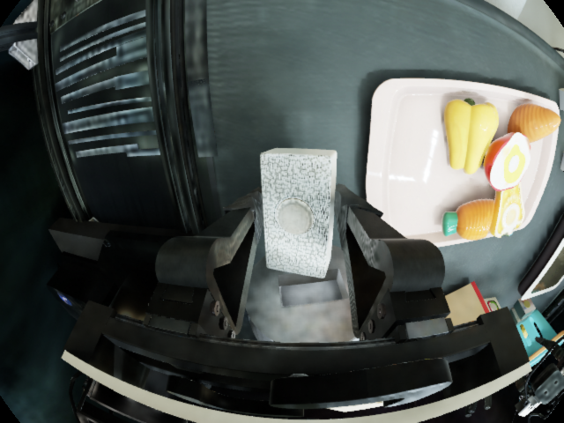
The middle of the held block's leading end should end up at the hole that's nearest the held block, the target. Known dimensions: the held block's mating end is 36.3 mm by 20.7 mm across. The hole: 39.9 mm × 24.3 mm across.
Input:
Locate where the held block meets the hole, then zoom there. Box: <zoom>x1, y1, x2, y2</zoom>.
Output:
<zoom>200, 110, 420, 330</zoom>
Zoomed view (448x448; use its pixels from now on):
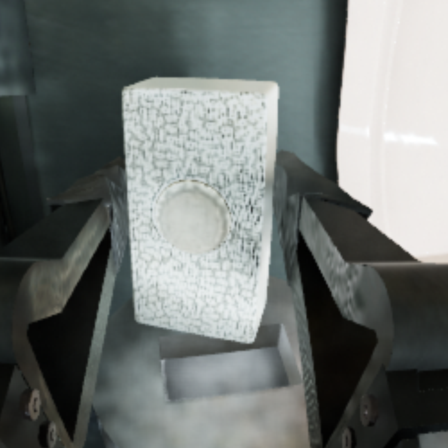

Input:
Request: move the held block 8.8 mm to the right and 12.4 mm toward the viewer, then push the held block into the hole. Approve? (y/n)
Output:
No. Swing the held block's rear end 11 degrees toward the viewer, pivoting on its leading end. Twist it 25 degrees anticlockwise, as seen from its rear end. Then make that move, and slide it straight in.

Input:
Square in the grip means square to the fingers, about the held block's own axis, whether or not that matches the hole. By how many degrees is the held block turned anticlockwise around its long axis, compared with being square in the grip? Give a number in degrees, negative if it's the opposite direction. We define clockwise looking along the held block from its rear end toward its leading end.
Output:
-15

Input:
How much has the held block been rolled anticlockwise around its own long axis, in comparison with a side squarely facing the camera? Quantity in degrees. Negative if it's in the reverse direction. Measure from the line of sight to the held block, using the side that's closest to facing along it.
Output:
-15
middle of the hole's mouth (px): [228, 360]
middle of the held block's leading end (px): [201, 314]
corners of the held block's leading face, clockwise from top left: [158, 288], [265, 305], [253, 345], [134, 322]
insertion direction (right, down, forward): [0.04, 0.83, 0.56]
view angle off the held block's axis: 54 degrees
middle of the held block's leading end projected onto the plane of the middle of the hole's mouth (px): [201, 328]
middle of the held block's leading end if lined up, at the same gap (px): [229, 347]
